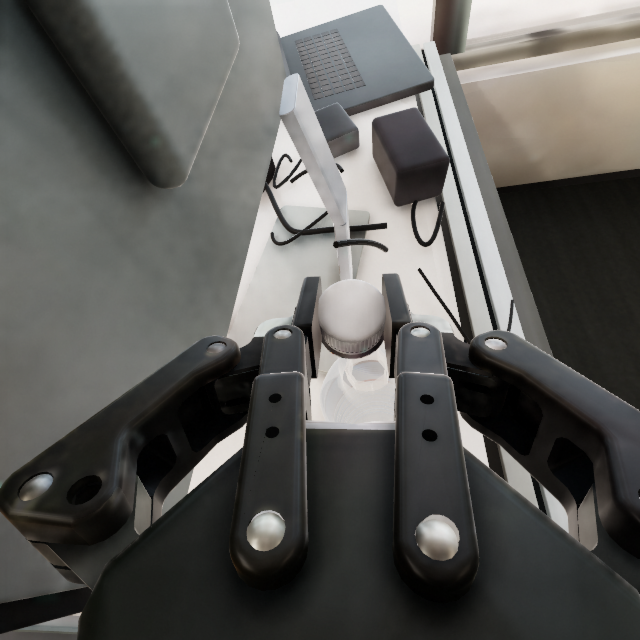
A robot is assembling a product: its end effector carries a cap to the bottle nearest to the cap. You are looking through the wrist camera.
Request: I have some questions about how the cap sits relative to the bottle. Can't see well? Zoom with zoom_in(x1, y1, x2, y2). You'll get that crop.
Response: zoom_in(260, 270, 400, 410)
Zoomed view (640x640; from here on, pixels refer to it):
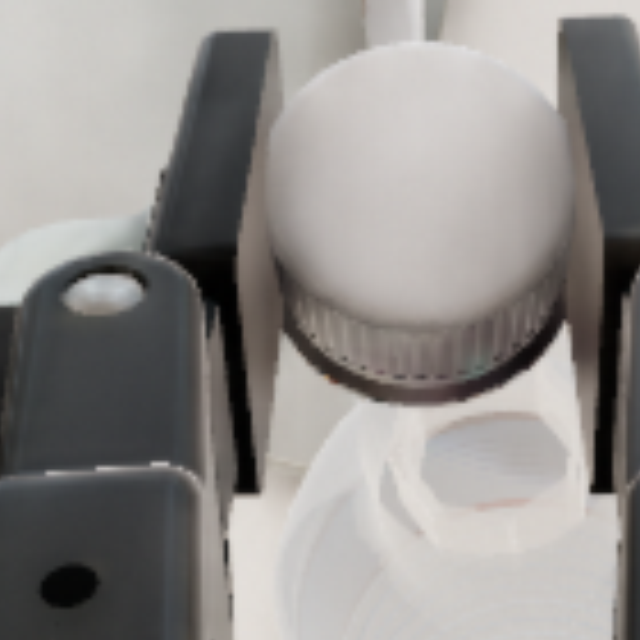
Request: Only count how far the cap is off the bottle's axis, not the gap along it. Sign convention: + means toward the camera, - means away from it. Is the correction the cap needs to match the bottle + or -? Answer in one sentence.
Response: The correction is +.
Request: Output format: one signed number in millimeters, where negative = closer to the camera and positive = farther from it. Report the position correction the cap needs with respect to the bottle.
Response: -1.0
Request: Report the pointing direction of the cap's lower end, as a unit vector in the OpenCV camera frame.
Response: [0.09, 0.42, 0.90]
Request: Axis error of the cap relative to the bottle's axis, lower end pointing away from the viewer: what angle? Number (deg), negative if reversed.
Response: 6
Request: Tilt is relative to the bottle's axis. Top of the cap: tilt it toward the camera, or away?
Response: Away
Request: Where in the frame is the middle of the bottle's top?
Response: (488, 433)
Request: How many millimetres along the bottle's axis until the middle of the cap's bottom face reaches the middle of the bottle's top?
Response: 36.6 mm
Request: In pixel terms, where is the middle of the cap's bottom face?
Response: (420, 259)
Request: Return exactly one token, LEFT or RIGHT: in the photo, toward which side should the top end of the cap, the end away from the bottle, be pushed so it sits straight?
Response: LEFT
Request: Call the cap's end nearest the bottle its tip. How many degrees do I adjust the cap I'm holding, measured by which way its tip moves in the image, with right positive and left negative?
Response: 4°
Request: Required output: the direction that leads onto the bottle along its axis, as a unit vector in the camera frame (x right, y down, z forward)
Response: [0.17, 0.51, 0.84]
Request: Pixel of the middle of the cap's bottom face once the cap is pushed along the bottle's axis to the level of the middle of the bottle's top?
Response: (454, 430)
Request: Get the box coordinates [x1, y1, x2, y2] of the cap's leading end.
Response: [263, 121, 579, 409]
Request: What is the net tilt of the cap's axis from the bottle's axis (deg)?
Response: 8
